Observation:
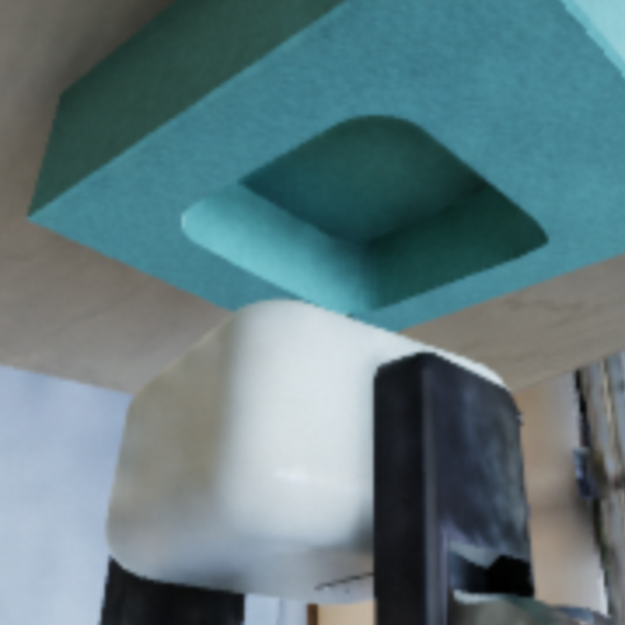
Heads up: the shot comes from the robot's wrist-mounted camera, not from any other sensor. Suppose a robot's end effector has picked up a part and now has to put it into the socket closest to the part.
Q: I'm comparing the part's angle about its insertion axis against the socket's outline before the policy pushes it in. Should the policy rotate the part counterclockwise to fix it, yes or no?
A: No.
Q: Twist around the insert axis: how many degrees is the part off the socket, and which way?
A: 13.6°, counterclockwise
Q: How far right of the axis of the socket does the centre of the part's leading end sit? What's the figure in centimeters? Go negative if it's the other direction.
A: -0.69
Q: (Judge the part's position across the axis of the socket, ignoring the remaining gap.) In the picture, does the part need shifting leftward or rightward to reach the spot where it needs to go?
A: It needs shifting rightward.
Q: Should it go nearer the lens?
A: No
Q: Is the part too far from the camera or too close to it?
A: Too close to the camera, by 2.3 mm.
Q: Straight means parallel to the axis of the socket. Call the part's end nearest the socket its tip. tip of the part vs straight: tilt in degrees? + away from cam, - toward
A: +1.9°
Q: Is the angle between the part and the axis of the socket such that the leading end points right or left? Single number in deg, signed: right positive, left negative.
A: 1.0
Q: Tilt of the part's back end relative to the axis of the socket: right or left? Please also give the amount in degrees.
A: left, 1.0°
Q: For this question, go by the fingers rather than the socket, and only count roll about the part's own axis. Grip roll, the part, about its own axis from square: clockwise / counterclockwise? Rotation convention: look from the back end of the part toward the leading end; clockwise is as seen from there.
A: counterclockwise
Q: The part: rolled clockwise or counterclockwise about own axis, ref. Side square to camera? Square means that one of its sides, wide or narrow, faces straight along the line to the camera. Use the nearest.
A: clockwise
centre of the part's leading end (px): (316, 373)
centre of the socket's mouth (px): (362, 233)
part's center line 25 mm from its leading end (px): (306, 547)
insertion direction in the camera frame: [0.02, -0.85, 0.53]
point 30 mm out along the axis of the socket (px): (361, 401)
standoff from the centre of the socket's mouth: 2.67 cm
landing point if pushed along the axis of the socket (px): (322, 225)
